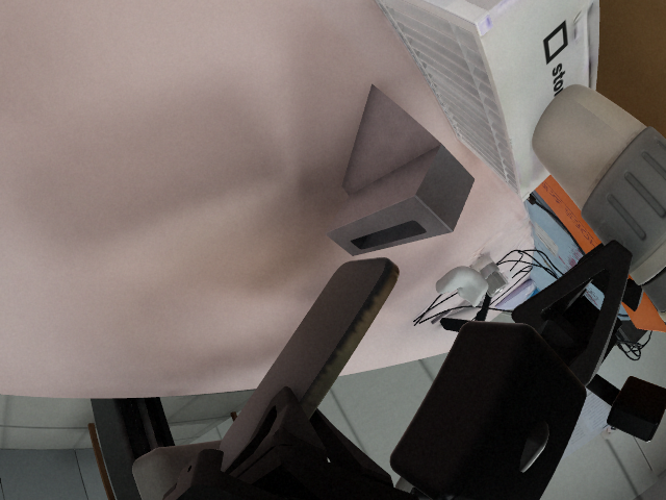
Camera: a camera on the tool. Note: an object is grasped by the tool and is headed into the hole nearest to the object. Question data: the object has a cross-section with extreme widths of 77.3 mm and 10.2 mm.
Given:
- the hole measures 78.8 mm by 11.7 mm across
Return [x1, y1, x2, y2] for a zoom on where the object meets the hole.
[200, 180, 490, 470]
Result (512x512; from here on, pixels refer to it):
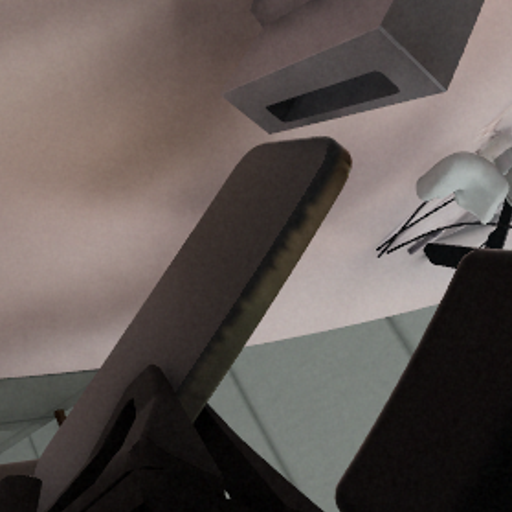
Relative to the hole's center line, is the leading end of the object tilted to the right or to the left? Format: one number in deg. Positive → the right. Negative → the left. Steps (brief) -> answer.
Leading end at (300, 145)
50 mm back along its center line: (225, 262)
If it were straight, that would be at (231, 264)
The difference has a component of 6.3 px to the left
At about 2.94 px/mm, that's 6.3 / 2.94 = 2.1 mm
Its back end leans asin(2.1 / 50) = 2° that way, so its leading end points to the right
=> 2
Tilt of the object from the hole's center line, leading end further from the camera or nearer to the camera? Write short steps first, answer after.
If it were straight, the object would be seen about 68° from end-on
It's seen about 73° from end-on
Its back end leans 73 - 68 = 5° further from the camera, so its leading end points nearer to the camera
=> nearer
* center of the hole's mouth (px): (324, 100)
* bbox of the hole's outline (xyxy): [263, 69, 402, 123]
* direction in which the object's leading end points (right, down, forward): [0.54, -0.80, 0.27]
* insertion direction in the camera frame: [0.50, -0.79, 0.35]
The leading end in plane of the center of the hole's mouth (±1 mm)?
no
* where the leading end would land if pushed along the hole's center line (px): (324, 101)
